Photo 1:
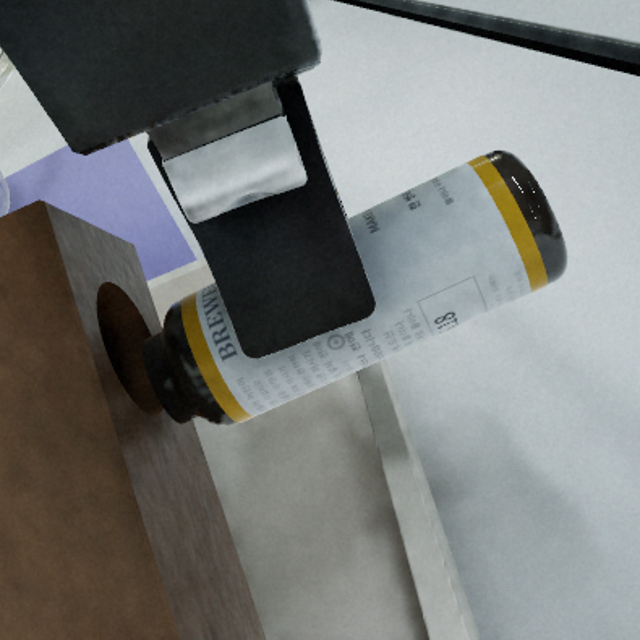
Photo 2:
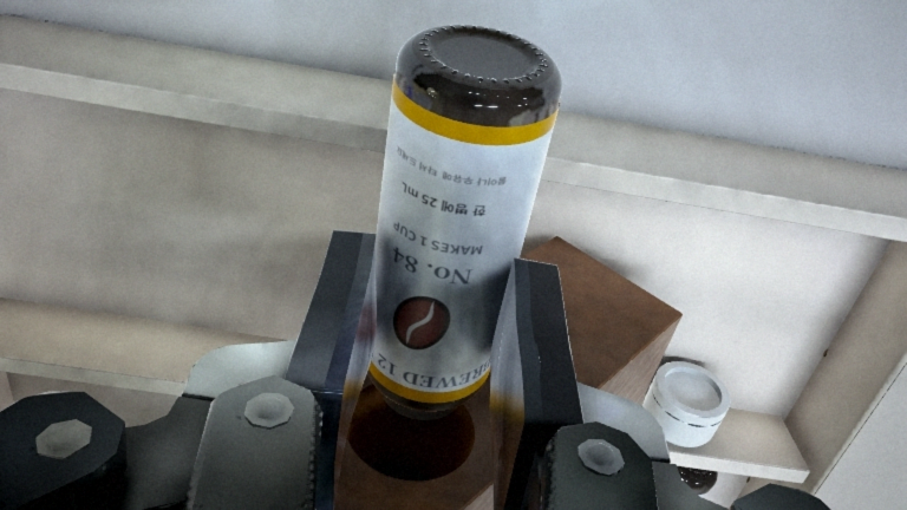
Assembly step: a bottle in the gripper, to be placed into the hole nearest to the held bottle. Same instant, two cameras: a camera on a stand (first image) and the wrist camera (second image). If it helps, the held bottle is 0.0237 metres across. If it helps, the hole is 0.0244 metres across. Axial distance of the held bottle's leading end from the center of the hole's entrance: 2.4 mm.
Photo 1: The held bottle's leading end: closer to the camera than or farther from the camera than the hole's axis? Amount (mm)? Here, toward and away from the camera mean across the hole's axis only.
2.8 mm farther
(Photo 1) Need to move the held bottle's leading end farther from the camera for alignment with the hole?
No
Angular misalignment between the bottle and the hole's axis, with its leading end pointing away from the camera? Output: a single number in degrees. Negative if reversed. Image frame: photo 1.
-0.4
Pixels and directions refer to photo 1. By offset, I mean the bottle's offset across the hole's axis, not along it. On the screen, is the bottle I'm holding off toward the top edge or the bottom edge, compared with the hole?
bottom
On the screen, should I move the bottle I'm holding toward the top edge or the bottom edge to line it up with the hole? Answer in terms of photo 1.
top
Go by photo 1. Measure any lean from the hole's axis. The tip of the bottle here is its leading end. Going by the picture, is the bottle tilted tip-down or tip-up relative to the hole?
tip-down
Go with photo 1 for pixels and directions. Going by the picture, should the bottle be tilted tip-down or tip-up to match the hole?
tip-up
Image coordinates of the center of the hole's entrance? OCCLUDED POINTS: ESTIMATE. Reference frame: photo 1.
[132, 347]
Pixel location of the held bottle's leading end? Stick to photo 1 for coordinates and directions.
[165, 380]
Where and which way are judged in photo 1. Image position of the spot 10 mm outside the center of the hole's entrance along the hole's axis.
[185, 326]
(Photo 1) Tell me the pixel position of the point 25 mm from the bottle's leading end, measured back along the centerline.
[294, 321]
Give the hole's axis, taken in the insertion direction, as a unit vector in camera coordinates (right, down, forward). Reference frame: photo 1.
[-0.91, 0.38, 0.15]
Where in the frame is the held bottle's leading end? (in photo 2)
[421, 387]
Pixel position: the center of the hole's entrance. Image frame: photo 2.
[410, 425]
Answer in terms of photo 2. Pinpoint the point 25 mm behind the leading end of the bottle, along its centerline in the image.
[439, 290]
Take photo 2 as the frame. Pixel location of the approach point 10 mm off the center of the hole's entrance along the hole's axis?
[418, 388]
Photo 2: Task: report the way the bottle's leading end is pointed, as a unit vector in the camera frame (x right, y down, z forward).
[-0.15, 0.77, 0.62]
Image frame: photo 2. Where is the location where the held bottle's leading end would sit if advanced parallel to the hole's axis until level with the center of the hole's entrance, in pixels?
[419, 395]
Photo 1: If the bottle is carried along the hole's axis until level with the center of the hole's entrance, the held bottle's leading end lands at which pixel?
[153, 385]
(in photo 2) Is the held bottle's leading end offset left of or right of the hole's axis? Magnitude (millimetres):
0.4 mm right
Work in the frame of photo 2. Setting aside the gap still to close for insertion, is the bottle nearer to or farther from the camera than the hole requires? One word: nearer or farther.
farther
